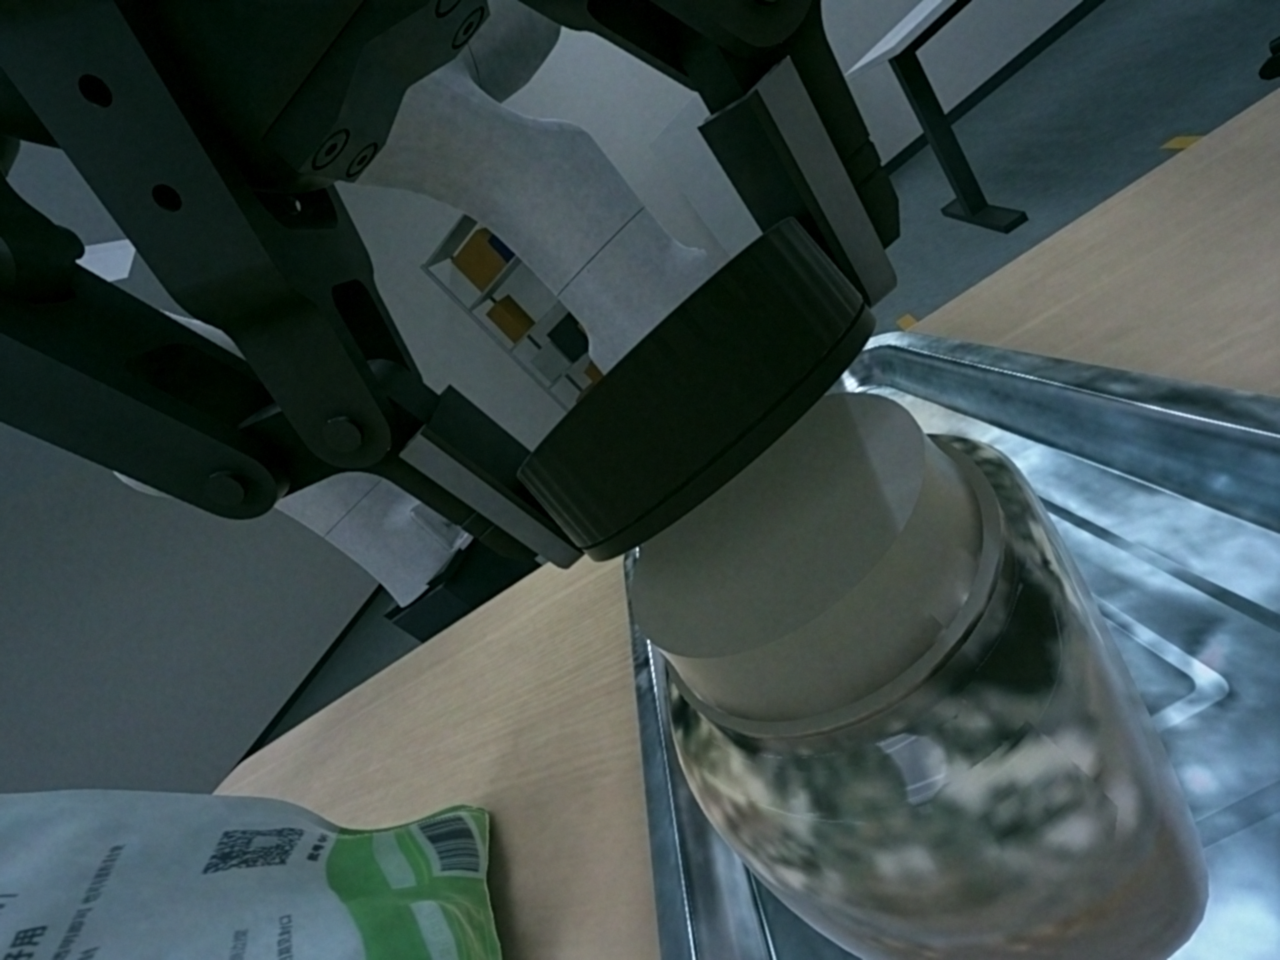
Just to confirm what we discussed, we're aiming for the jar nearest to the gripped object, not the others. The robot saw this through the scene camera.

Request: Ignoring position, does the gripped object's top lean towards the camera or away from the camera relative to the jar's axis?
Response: Away
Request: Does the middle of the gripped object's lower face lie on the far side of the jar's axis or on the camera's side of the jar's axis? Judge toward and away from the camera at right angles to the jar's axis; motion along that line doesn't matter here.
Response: Far side
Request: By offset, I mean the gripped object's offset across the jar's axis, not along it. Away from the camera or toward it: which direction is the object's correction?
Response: Toward the camera.
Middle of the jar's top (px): [751, 507]
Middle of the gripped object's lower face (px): [718, 440]
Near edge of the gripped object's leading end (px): [749, 466]
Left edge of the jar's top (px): [630, 609]
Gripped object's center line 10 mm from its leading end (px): [682, 399]
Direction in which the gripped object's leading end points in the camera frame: [0.67, 0.73, 0.10]
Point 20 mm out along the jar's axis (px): [675, 424]
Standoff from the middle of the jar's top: 8 mm
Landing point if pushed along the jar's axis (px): [744, 469]
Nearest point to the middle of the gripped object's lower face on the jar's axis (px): [721, 475]
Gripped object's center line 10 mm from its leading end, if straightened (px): [684, 401]
